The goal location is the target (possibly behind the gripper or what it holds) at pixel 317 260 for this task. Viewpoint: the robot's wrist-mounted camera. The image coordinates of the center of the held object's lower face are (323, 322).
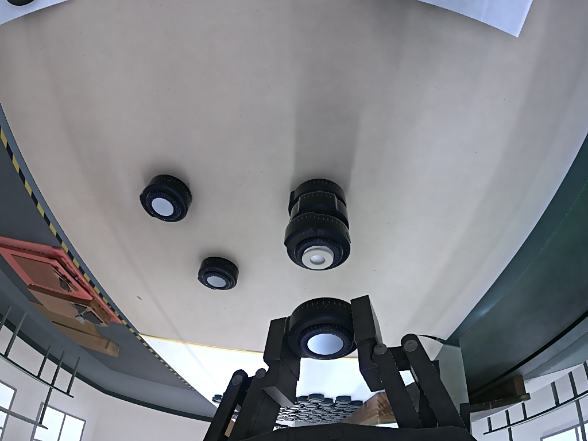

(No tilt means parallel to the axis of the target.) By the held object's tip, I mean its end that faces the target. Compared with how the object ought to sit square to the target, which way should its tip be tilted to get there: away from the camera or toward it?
Toward it
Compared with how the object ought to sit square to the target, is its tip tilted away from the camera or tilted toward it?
Away from the camera
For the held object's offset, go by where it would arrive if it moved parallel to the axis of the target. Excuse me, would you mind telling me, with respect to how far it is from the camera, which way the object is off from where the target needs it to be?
Too far from the camera
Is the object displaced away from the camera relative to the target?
Yes
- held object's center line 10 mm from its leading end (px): (323, 340)
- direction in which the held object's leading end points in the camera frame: [0.08, -0.49, 0.87]
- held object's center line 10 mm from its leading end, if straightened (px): (322, 344)
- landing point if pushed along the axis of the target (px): (323, 270)
